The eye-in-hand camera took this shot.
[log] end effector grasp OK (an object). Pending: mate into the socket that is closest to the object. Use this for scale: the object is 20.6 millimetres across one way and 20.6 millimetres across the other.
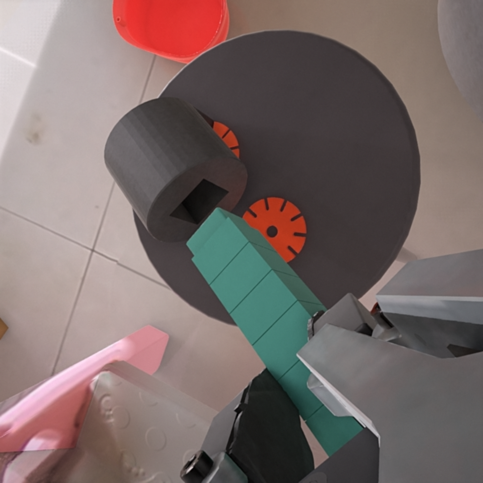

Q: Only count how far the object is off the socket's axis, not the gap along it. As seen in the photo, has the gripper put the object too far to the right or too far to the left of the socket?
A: It has put it too far to the left.
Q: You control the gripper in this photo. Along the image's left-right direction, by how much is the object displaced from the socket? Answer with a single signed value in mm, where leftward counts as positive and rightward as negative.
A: +1.8 mm
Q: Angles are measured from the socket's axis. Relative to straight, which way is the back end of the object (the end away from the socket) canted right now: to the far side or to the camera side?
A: Camera side
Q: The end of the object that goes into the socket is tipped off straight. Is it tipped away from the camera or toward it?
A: away
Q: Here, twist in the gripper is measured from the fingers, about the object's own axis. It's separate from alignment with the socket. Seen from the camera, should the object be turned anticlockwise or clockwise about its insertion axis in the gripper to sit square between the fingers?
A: Clockwise
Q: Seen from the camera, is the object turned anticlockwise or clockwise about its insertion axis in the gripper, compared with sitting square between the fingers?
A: Anticlockwise
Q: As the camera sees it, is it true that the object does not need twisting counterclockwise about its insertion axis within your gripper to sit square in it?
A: Yes
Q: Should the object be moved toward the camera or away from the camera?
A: away from the camera
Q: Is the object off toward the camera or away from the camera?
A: toward the camera
